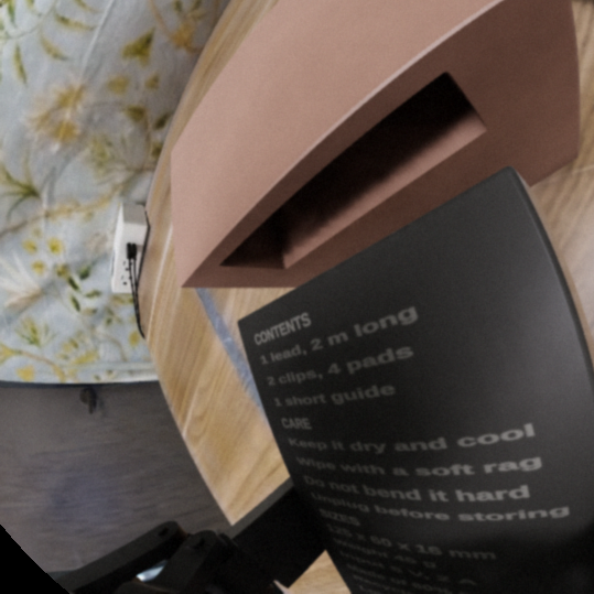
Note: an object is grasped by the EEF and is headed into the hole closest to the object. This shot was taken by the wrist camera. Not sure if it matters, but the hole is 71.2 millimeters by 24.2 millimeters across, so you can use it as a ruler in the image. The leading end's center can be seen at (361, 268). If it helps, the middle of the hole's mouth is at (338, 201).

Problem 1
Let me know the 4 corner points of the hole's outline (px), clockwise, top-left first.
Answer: (218, 265), (447, 70), (488, 129), (286, 268)
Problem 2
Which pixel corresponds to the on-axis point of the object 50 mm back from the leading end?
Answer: (439, 489)
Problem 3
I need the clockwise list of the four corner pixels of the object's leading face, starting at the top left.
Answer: (235, 320), (510, 161), (533, 190), (302, 309)
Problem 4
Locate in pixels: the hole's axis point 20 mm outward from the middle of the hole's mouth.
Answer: (367, 284)
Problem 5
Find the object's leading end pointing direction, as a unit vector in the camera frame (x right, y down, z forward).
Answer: [-0.32, -0.91, 0.28]
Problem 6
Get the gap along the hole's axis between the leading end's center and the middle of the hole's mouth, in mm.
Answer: 17.1 mm
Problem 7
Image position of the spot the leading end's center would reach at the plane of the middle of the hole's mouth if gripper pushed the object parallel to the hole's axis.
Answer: (336, 197)
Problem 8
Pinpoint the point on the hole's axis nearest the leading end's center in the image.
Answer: (362, 271)
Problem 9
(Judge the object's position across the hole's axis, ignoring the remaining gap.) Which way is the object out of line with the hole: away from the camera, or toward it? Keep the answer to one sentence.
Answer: It is out of line toward the camera.
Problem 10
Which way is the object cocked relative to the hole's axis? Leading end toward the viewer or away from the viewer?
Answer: Toward
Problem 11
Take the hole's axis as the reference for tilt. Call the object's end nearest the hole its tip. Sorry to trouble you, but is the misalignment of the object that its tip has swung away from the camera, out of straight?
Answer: No
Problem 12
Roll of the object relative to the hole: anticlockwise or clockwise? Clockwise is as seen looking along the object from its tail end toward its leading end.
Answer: Anticlockwise
